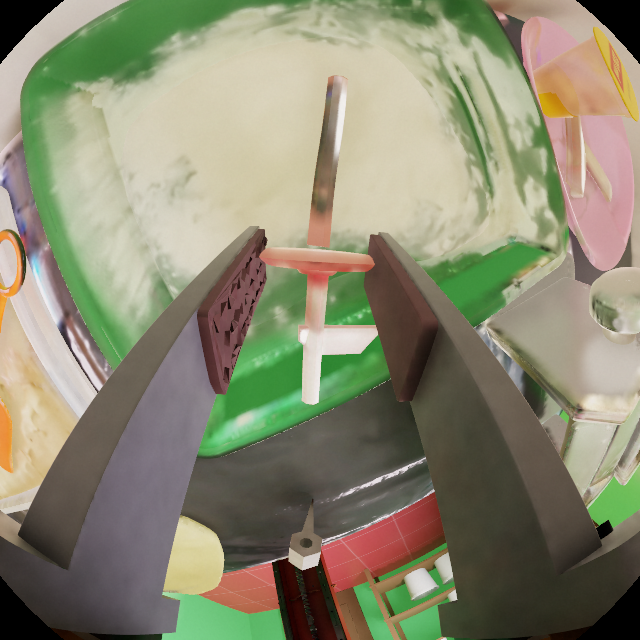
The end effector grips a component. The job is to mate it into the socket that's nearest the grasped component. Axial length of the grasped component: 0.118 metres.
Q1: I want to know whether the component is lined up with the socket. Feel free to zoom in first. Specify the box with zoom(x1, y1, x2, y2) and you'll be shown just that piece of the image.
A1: zoom(120, 320, 440, 640)
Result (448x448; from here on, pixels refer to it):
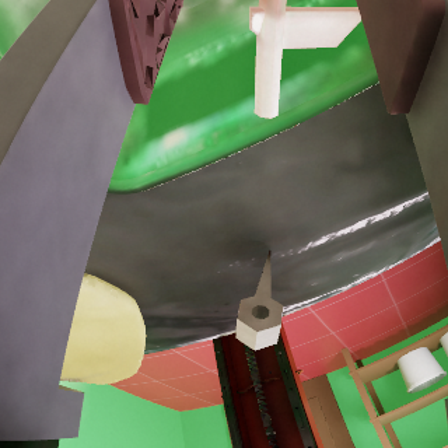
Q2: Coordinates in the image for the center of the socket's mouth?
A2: [260, 312]
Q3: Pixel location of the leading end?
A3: [266, 112]
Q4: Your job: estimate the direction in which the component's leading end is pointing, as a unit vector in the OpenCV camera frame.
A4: [-0.08, 0.96, 0.28]
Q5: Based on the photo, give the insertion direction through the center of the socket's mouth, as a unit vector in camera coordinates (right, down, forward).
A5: [-0.09, 0.96, 0.26]
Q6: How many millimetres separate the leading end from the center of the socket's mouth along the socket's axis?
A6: 117.6 mm
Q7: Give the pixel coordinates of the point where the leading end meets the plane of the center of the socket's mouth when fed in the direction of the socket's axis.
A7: [247, 319]
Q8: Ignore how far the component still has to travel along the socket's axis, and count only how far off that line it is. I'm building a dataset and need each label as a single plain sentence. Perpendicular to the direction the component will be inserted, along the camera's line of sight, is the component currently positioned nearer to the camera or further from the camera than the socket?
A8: It is positioned nearer to the camera.
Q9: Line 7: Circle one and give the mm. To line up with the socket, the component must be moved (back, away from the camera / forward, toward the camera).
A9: Back, away from the camera, 5.1 mm
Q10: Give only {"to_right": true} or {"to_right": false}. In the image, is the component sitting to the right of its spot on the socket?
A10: {"to_right": false}
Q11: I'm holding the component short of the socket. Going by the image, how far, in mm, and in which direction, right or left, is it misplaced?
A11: 5.5 mm, left
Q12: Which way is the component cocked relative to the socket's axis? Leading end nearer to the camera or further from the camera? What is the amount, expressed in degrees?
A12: 1 degree further
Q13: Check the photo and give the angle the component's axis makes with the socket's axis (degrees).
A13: 1
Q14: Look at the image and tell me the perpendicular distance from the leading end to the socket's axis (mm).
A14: 7.5
